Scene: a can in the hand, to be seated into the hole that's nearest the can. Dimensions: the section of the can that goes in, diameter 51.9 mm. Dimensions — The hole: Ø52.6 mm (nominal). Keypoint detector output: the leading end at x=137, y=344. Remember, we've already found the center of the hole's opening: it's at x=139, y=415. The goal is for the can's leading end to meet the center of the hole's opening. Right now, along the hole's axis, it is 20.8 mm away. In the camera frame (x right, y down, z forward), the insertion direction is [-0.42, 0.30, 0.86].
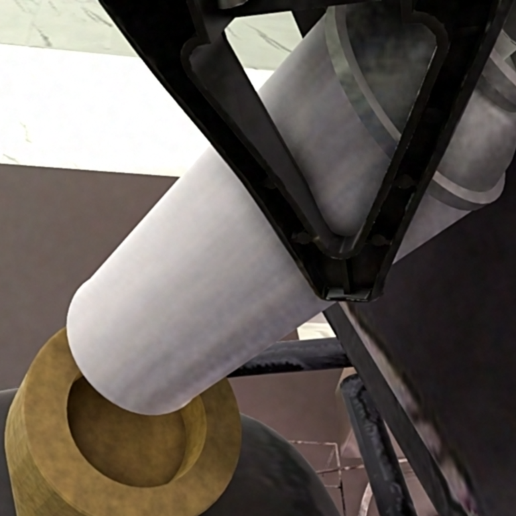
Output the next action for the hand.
Tilt the can's back end 11° left and 5° down in the image, pivoting on its leading end. Shift the can 9 mm right and 17 mm down in the image. Then slide it straight in.
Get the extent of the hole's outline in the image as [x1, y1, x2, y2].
[66, 348, 206, 487]
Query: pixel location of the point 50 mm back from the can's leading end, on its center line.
x=226, y=266
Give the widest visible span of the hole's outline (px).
148 px
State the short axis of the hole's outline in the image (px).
131 px
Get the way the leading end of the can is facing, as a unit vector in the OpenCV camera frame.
[-0.58, 0.34, 0.74]
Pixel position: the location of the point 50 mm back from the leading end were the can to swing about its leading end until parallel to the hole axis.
x=197, y=269
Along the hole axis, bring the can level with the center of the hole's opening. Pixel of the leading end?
x=118, y=367
